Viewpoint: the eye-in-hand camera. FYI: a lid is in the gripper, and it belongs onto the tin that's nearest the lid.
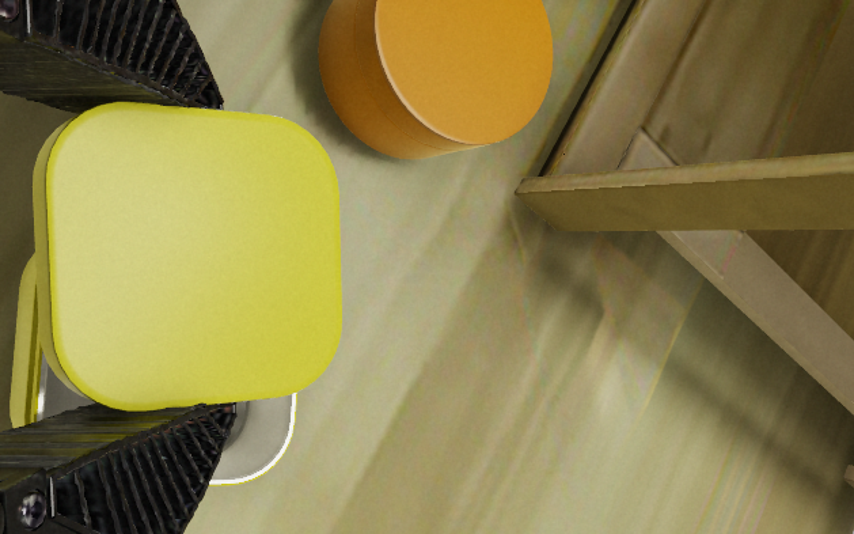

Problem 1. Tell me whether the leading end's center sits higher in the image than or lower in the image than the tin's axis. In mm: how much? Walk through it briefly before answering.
Leading end at (189, 258), tin at (180, 359)
Gap along the axis ≈ 12.8 mm
Pushed straight on, it lands at (172, 260)
Its miss has a component of 99.4 px toward the top of the picture
Scale that way ≈ 4.81 px/mm
Offset = 99.4 / 4.81 = 20.7 mm
Final answer: 20.7 mm higher
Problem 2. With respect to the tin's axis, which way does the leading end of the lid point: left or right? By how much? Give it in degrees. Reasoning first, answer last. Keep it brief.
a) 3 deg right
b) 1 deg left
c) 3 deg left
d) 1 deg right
Leading end at (189, 258)
10 mm back along its center line: (207, 257)
If it were straight, that would be at (204, 257)
The difference has a component of 3.0 px right
At about 5.4 px/mm, that's 3.0 / 5.4 = 0.6 mm
Its back end leans asin(0.6 / 10) = 3° that way, so its leading end points left
Final answer: c
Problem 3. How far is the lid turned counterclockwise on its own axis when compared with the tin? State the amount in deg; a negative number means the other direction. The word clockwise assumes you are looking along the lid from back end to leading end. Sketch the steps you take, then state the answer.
Across its leading end, its midline runs from (184, 115) to (194, 398)
Matched to the tin, that would run from (200, 117) to (178, 399)
So it's rolled about 6° counterclockwise
Final answer: 6
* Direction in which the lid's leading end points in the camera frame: [-0.62, -0.04, 0.78]
